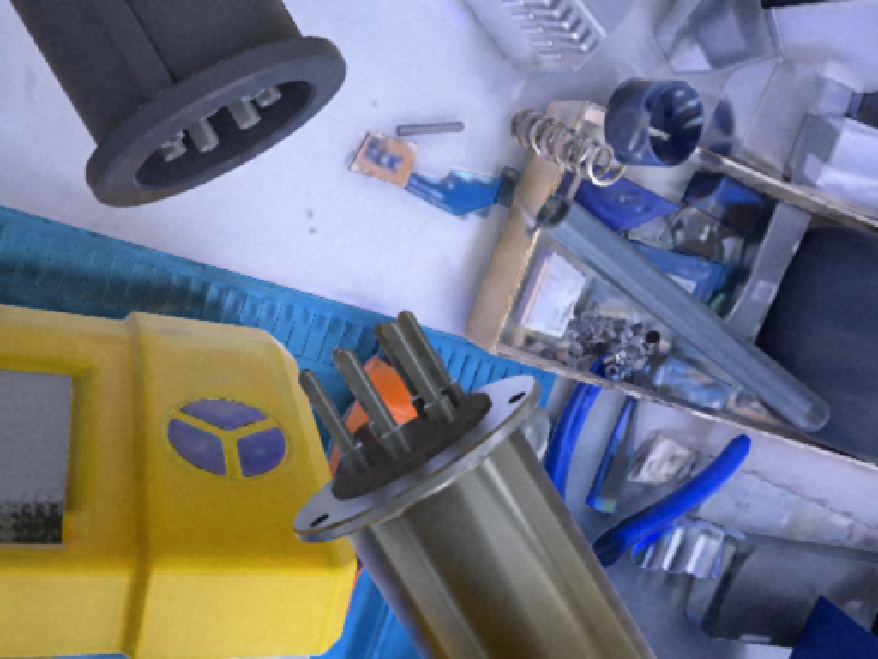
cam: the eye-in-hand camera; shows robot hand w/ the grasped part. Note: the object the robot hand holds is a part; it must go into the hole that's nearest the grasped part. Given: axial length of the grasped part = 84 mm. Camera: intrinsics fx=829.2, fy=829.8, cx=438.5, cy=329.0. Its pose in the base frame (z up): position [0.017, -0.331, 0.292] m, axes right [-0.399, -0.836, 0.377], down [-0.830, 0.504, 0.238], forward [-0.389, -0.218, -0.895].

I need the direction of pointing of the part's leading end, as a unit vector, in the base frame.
[0.95, 0.01, -0.32]
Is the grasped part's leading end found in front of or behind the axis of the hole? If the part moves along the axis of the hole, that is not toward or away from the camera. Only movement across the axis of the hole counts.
in front
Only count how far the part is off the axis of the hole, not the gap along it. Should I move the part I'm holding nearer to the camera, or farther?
I should move it farther.
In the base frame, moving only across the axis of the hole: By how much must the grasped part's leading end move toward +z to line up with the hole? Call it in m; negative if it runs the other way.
-0.0069
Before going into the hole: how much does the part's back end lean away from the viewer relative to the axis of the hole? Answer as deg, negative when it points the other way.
1
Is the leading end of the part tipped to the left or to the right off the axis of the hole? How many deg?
left, 1 deg
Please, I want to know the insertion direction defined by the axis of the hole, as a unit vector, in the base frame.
[0.94, 0.00, -0.33]
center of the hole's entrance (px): (227, 137)
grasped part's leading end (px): (350, 342)
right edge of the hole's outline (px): (314, 90)
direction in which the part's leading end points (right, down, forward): [-0.51, -0.86, -0.08]
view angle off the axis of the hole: 76 deg
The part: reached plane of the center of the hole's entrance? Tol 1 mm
no
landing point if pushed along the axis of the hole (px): (219, 120)
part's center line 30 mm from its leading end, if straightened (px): (497, 592)
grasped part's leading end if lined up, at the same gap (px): (348, 341)
